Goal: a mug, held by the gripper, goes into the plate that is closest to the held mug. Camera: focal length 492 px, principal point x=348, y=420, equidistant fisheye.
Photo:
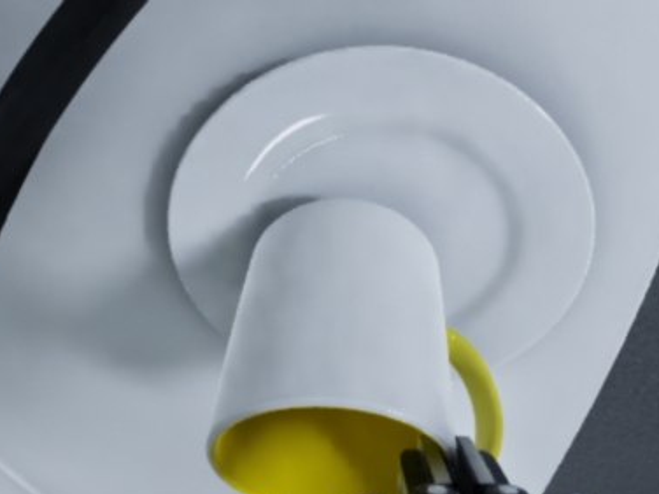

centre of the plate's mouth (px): x=381, y=263
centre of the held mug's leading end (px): x=344, y=274
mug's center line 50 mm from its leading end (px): x=337, y=362
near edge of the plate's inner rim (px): x=396, y=59
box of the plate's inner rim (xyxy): [177, 60, 585, 387]
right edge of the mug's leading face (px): x=436, y=279
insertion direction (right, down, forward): [0.05, -0.84, 0.54]
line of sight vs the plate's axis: 39°
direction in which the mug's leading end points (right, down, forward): [0.05, -0.85, 0.53]
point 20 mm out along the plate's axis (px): x=380, y=293
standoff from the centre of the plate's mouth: 0.9 mm
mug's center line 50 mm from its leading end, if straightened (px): x=337, y=360
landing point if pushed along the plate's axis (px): x=344, y=273

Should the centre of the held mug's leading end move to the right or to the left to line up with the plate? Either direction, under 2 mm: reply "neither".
right

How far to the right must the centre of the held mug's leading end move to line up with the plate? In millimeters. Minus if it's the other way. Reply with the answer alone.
15.5

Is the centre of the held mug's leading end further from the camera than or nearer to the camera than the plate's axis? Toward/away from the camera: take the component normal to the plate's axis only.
further

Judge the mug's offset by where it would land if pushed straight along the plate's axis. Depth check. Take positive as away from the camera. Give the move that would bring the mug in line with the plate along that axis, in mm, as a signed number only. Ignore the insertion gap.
-6.9
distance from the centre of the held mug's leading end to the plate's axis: 17.0 mm
